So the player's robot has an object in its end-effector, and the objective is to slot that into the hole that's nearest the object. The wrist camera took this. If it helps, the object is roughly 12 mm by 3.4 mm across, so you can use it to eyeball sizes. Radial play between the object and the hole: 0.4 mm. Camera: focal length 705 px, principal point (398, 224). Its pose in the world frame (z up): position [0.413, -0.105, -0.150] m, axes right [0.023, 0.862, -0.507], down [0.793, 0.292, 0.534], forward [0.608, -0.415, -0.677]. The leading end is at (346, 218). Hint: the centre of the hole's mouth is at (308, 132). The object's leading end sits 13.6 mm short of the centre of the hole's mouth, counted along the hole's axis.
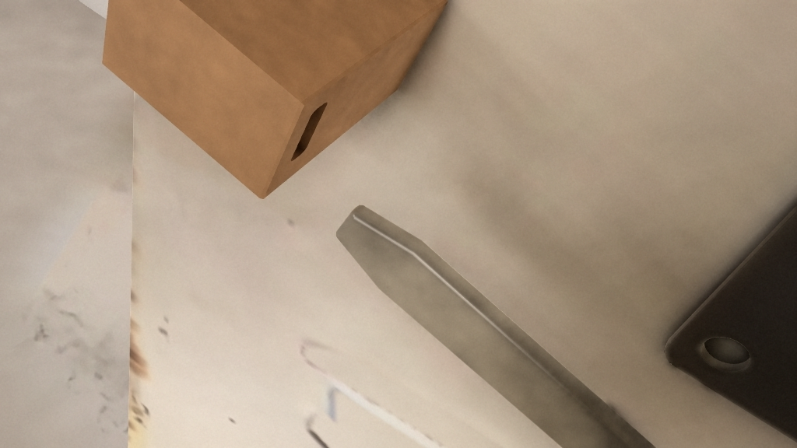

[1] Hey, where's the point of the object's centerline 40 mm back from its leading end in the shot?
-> (546, 393)

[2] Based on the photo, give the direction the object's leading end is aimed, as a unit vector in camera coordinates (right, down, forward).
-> [-0.75, -0.66, 0.00]

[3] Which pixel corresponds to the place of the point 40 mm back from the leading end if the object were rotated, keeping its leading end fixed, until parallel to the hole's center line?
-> (552, 393)

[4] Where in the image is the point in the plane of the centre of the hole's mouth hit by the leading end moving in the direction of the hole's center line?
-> (278, 160)

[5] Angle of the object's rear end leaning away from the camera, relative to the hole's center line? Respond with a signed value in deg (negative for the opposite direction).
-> +3.7

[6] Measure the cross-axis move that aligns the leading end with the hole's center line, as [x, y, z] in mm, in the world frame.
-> [-1.7, 0.9, -6.7]

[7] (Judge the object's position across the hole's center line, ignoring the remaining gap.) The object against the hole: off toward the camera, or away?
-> toward the camera

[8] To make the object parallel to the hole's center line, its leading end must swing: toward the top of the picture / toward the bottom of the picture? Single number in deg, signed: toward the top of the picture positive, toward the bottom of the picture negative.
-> -0.9

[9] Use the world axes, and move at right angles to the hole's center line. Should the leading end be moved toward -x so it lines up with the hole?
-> yes

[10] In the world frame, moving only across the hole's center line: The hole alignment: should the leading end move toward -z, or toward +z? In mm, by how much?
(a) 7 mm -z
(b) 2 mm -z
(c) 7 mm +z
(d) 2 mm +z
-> a

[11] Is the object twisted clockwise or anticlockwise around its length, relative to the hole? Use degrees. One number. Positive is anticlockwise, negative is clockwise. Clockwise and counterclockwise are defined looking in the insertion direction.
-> -4.3

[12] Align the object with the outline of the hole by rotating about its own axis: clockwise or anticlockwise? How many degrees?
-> anticlockwise, 4.3°

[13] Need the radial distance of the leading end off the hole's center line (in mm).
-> 7 mm

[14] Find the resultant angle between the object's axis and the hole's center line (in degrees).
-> 3.8°
